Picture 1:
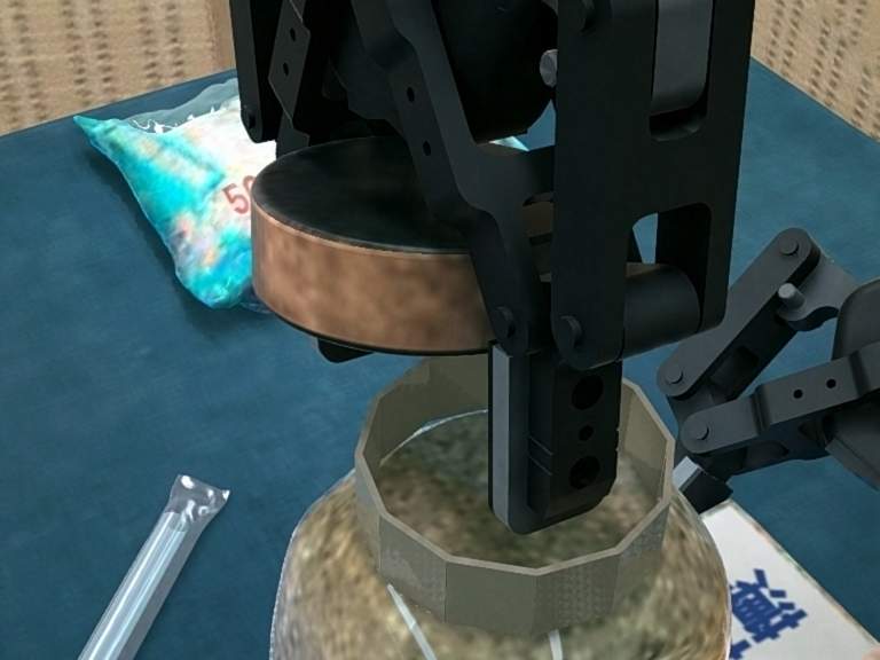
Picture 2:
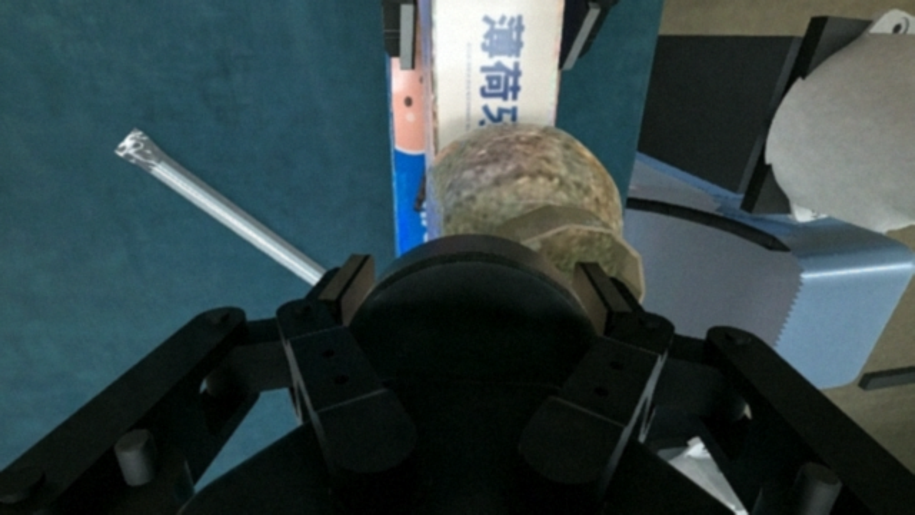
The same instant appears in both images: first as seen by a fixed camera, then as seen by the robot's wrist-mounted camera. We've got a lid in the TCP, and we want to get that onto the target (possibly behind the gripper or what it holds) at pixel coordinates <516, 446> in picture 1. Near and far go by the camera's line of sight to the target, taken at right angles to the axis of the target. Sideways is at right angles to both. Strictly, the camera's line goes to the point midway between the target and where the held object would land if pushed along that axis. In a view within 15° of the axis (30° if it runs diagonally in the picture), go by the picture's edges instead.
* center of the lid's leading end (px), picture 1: [423, 285]
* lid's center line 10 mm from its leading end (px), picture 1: [425, 236]
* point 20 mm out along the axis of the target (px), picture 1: [523, 366]
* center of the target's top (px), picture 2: [563, 305]
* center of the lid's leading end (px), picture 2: [471, 341]
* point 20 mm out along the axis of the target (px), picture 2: [591, 342]
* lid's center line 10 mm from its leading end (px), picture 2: [470, 359]
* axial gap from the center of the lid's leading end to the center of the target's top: 13.7 mm
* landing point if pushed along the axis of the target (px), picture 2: [461, 315]
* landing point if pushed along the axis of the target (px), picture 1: [422, 338]

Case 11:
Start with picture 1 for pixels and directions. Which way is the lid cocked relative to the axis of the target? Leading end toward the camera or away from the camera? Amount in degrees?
toward, 16.3°

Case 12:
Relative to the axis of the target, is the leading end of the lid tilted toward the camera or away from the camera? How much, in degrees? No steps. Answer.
toward, 16.3°

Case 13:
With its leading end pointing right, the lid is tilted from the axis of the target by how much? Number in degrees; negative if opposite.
-0.8

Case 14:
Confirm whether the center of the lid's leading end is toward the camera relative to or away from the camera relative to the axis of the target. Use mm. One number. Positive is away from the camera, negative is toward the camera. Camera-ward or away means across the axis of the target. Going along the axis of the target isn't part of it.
28.8

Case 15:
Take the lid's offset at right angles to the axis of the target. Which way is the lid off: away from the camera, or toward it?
away

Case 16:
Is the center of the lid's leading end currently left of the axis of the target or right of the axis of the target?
left

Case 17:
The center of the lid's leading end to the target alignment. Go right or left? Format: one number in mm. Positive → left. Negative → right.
-18.8

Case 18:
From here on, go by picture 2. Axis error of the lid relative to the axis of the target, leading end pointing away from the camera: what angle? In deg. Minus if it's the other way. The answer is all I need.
14.7
